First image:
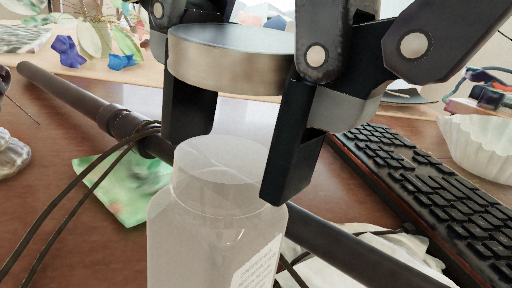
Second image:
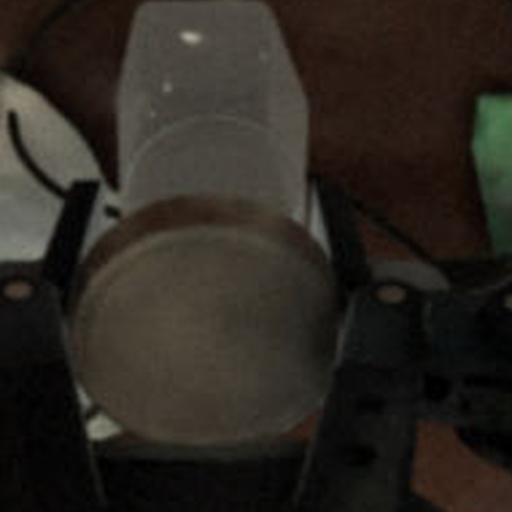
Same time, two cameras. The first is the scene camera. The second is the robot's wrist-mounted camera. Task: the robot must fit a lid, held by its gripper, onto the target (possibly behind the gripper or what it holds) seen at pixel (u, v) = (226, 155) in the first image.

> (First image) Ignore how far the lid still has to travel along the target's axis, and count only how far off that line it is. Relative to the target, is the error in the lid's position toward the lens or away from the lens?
Toward the lens

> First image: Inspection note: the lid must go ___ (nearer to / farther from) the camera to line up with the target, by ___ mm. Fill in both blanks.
Farther from, 1.2 mm

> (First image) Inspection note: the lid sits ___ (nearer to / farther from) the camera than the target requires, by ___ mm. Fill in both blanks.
Nearer to, 1.2 mm

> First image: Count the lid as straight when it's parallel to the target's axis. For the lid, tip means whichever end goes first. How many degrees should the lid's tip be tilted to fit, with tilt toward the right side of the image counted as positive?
-3°

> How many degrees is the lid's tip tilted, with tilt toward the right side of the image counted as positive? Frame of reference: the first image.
3°

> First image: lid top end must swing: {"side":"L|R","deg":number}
{"side":"R","deg":3}

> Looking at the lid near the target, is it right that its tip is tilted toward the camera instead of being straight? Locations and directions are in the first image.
No

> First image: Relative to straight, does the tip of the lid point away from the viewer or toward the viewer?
away

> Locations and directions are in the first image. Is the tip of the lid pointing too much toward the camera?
No

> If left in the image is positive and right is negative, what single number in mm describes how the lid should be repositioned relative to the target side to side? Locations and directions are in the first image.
+1.7 mm
